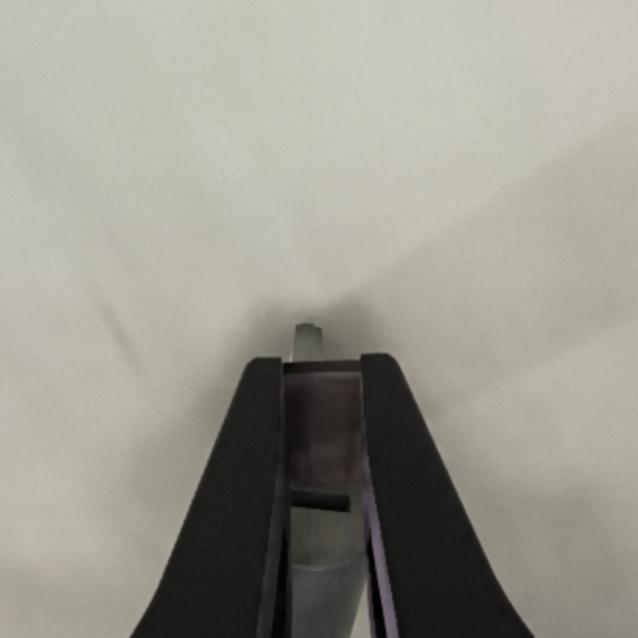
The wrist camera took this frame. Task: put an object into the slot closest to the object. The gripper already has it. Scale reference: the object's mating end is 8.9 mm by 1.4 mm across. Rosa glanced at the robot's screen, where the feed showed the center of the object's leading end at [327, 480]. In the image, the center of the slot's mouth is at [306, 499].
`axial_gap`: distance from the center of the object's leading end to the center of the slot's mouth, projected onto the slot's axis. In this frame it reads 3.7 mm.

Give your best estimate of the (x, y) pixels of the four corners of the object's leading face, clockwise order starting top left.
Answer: [288, 476], [365, 474], [366, 485], [288, 487]
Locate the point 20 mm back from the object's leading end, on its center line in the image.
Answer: [318, 367]
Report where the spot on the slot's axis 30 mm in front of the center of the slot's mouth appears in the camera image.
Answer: [350, 299]
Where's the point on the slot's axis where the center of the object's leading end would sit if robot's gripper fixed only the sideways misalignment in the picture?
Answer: [311, 478]
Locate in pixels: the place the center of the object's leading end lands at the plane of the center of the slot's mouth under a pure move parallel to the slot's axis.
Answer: [322, 502]
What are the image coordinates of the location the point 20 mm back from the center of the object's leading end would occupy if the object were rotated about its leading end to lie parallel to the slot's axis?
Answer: [357, 350]
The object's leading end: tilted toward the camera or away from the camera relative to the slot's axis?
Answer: Away
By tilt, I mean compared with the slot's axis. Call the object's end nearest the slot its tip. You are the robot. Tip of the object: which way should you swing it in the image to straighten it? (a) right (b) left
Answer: b
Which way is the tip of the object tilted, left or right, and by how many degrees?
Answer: Right, 9.5 degrees
